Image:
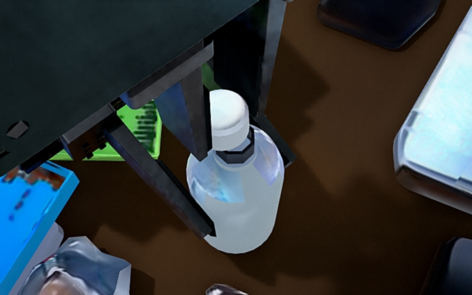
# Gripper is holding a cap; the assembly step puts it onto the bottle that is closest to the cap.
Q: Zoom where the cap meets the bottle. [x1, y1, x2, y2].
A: [160, 70, 290, 200]
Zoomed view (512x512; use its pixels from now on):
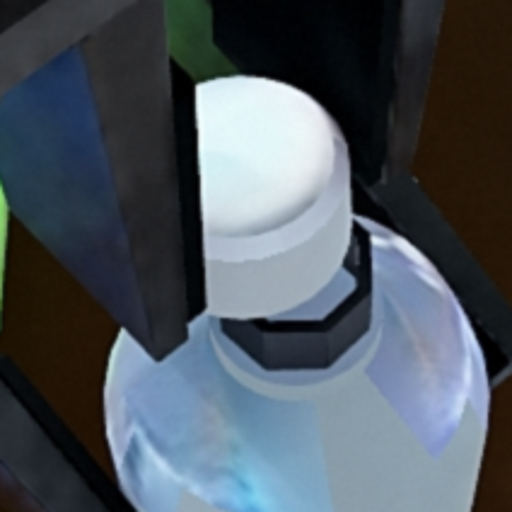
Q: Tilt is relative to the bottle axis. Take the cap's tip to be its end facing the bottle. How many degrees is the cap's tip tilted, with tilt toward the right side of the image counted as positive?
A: 2°
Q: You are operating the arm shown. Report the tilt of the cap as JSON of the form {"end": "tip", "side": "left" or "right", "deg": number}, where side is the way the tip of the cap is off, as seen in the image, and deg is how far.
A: {"end": "tip", "side": "right", "deg": 2}
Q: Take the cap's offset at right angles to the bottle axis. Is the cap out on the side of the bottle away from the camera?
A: Yes
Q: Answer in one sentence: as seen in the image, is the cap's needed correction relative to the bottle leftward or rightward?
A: Its needed correction is rightward.
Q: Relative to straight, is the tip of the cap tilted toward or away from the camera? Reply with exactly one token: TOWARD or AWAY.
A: TOWARD
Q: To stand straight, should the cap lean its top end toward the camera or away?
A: toward
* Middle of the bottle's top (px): (295, 262)
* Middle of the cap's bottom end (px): (245, 226)
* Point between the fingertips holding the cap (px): (211, 180)
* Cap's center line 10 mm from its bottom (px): (239, 172)
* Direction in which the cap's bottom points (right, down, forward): [0.04, 0.51, 0.86]
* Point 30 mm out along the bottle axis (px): (295, 110)
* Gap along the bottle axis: 3 mm
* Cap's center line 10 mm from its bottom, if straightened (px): (243, 178)
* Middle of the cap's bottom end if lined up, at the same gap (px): (295, 251)
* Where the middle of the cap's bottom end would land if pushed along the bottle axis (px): (245, 238)
